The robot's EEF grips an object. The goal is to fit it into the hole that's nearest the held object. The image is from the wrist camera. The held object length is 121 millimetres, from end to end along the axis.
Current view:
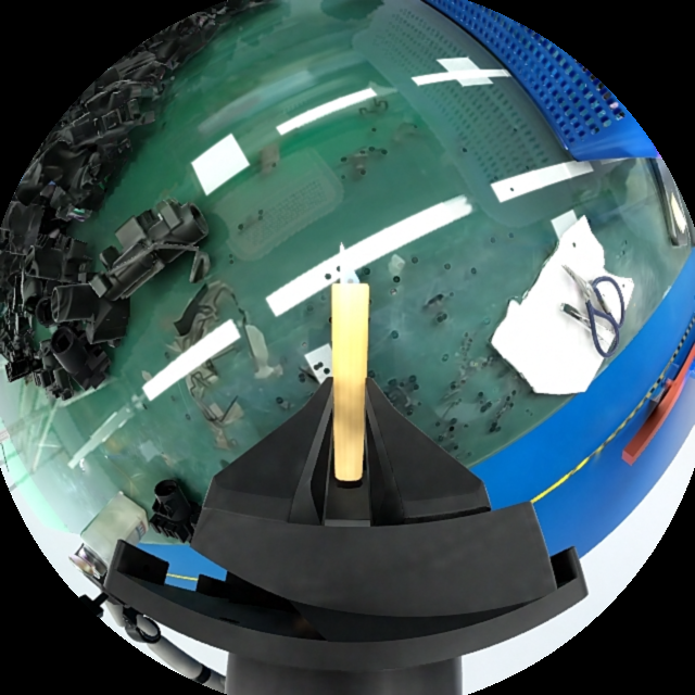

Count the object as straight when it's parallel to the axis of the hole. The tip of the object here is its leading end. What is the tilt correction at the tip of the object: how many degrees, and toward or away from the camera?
16° away from the camera
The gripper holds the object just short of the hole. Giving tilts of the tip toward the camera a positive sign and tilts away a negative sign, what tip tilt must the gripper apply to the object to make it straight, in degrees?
-16°
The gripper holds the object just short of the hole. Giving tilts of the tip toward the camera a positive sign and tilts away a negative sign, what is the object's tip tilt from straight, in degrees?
+16°
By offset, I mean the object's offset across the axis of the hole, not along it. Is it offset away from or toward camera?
Away
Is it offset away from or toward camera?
Away
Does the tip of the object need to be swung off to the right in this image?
Yes.
